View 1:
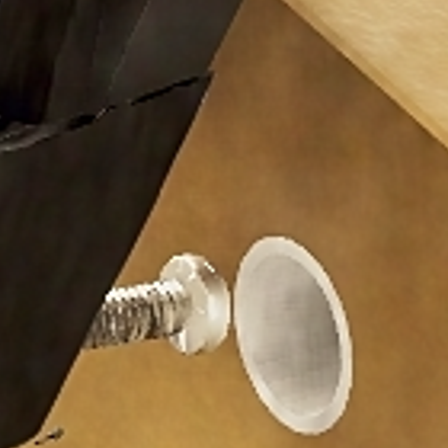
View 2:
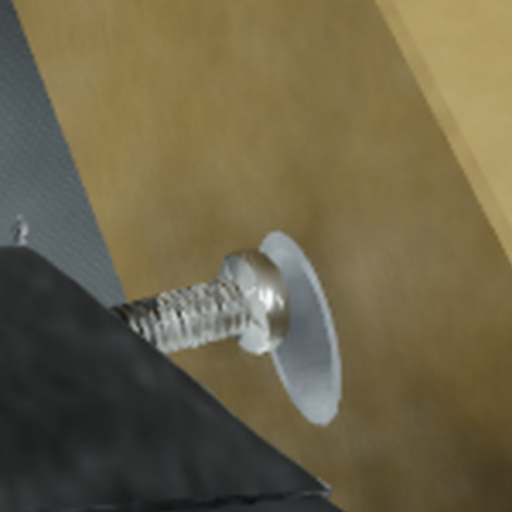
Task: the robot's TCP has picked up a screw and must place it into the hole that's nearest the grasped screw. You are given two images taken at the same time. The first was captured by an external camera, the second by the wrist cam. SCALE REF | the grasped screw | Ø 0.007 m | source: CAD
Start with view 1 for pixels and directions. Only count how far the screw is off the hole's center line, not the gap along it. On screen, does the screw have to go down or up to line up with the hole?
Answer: Down
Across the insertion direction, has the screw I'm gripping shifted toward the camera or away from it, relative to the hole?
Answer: It has shifted away from the camera.
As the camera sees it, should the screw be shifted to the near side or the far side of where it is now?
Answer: the near side
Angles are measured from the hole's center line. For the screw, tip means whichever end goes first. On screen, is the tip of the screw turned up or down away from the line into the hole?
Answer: down
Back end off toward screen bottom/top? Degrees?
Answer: Toward screen top, 5°
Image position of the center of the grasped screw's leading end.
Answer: (215,301)
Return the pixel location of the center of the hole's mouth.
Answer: (292,335)
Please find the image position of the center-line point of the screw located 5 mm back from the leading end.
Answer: (153,310)
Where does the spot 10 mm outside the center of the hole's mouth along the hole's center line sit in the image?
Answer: (173,366)
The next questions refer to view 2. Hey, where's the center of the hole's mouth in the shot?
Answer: (296,328)
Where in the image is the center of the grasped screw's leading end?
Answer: (277,294)
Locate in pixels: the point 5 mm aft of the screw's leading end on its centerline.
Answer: (210,311)
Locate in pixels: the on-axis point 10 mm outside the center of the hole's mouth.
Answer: (164,363)
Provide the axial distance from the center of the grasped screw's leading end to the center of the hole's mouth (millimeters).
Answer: 3
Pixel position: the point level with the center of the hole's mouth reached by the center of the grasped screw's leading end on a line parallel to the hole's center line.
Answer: (312,285)
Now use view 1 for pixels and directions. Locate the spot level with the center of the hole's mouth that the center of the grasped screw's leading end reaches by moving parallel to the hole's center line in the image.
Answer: (245,293)
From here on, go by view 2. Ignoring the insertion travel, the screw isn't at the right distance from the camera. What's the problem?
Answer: It's too close to the camera.
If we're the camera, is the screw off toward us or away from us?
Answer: toward us
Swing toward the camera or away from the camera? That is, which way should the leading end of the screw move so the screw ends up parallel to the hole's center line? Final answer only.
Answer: Toward
